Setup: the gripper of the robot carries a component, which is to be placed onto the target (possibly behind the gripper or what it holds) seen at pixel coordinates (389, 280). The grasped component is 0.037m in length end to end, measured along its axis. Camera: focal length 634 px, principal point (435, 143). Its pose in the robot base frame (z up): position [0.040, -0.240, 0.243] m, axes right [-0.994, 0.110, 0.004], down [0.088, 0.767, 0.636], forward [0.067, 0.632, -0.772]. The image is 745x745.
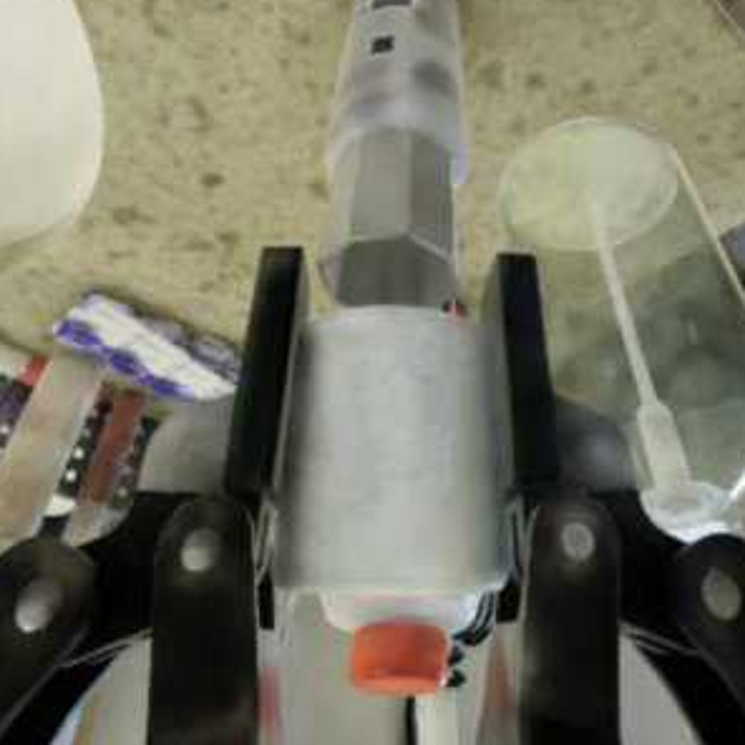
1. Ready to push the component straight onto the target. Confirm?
No. Tilt the component's back end 13 degrees to the near side, pivoting on its leading end. Shift the component 1.8 mm left and 6.4 mm to the far side. Then slide it straight on.

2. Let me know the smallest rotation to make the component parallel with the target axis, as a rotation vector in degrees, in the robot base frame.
[13, -2, 0]

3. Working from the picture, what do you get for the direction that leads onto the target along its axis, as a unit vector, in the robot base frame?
[0.00, 0.00, -1.00]

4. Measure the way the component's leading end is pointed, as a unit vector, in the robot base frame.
[-0.03, -0.22, -0.97]

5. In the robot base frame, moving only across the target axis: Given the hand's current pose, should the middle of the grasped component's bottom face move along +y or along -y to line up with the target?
+y
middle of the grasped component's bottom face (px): (395, 340)
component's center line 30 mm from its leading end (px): (388, 537)
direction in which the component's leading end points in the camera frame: [0.00, -0.79, 0.61]
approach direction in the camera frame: [0.00, -0.64, 0.77]
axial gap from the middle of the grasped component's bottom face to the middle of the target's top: 18.4 mm
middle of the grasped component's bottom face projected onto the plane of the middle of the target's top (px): (399, 260)
